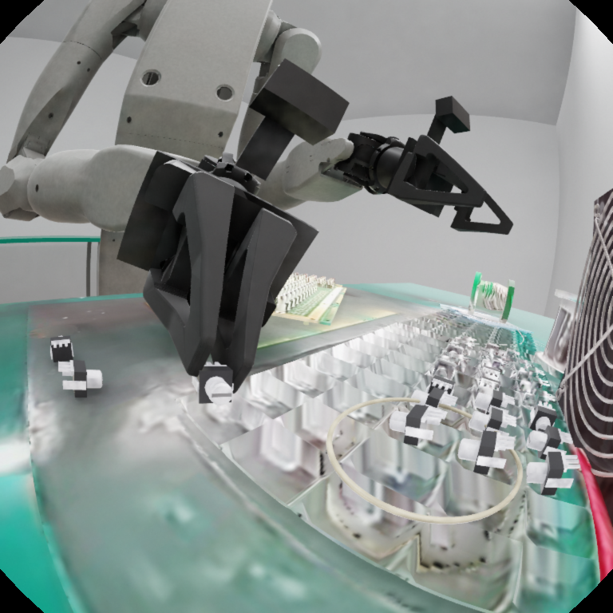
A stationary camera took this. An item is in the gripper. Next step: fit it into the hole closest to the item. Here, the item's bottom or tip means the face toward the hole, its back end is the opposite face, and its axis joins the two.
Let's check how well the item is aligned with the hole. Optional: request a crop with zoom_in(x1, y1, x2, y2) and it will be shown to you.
zoom_in(120, 300, 300, 480)
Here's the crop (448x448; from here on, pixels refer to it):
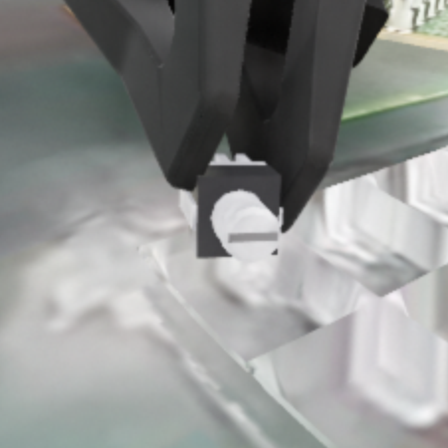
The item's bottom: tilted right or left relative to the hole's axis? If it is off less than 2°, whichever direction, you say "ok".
ok
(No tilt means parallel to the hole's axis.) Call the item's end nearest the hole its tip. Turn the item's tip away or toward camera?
away
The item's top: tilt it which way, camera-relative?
Toward the camera.
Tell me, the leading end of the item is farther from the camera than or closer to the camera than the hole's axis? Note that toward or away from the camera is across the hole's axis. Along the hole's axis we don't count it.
Farther
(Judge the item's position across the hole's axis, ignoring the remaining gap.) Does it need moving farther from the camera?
No.
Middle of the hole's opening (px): [253, 276]
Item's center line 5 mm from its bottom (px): [233, 209]
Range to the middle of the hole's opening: 8.3 cm
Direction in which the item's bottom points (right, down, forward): [-0.10, 0.99, 0.02]
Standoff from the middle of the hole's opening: 3 mm
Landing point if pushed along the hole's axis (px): [232, 268]
